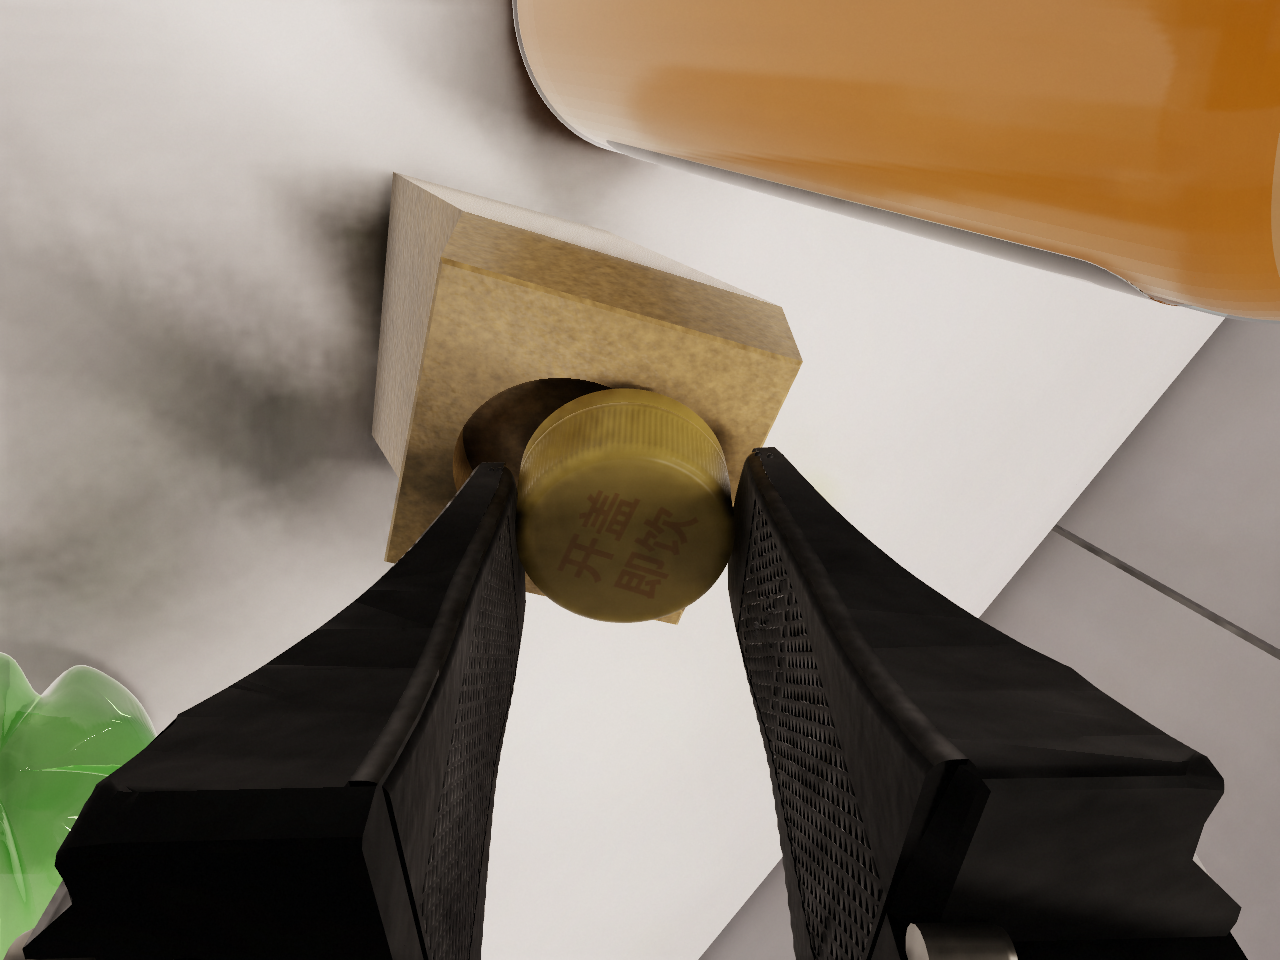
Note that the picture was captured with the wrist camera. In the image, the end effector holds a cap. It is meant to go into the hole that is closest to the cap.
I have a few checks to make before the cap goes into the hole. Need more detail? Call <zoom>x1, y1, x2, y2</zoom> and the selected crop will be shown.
<zoom>440, 210, 960, 730</zoom>
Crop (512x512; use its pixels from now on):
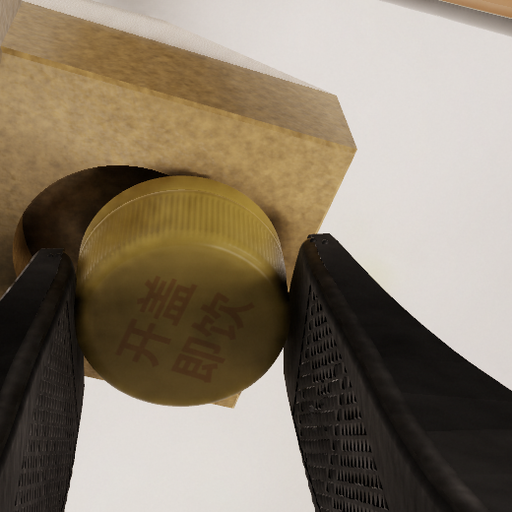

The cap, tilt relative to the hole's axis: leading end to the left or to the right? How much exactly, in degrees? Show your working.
Leading end at x=180, y=265
10 mm back along its center line: x=181, y=303
If it were straight, that would be at x=180, y=305
The difference has a component of 0.8 px to the right
At about 6.93 px/mm, that's 0.8 / 6.93 = 0.1 mm
Its tail end leans asin(0.1 / 10) = 1° that way, so its leading end points to the left
Final answer: Left, 1°

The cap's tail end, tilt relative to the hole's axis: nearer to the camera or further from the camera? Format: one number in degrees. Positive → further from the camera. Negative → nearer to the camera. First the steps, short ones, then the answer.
If it were straight, the cap would be seen about 35° from end-on
It's seen about 33° from end-on
Its tail end leans 35 - 33 = 2° nearer to the camera, so its leading end points further from the camera
Final answer: -2

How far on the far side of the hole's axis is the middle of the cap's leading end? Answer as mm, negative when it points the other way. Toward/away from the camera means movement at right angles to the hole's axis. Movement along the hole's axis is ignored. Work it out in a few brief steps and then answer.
Leading end at x=180, y=265, hole at x=122, y=262
Gap along the axis ≈ 3.8 mm
Pushed straight in, it lands at x=180, y=251
Its miss has a component of 13.5 px nearer to the camera
Scale that way ≈ 5.18 px/mm
Offset = 13.5 / 5.18 = 2.6 mm
Final answer: -2.6
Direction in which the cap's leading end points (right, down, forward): [-0.03, -0.55, 0.84]
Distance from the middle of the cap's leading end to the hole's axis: 9.5 mm
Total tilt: 2°
